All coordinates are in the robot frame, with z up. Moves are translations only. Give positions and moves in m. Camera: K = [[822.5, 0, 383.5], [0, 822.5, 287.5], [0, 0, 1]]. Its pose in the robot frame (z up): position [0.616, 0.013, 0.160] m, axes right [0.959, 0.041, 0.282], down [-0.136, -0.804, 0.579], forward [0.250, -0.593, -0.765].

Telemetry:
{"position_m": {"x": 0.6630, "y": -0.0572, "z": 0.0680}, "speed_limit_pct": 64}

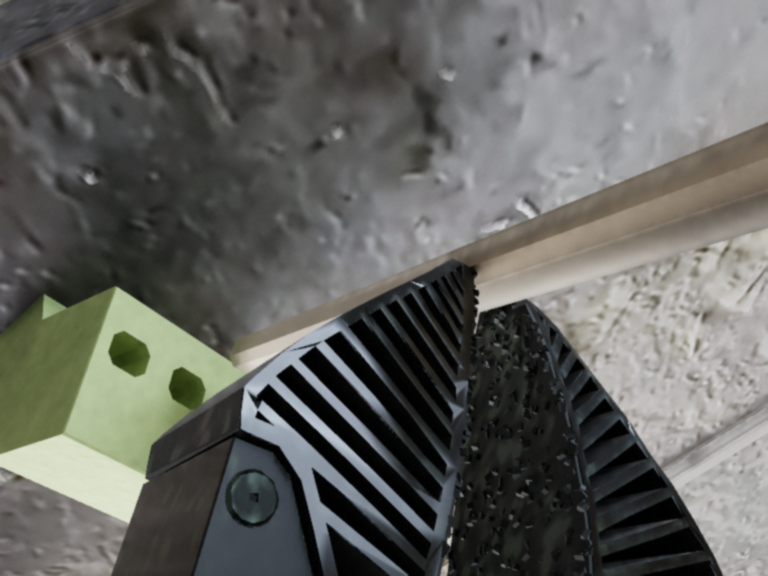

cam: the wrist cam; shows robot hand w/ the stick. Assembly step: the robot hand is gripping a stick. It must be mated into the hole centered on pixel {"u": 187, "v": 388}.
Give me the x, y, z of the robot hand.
{"x": 0.6630, "y": -0.0572, "z": 0.0680}
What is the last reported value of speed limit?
64%
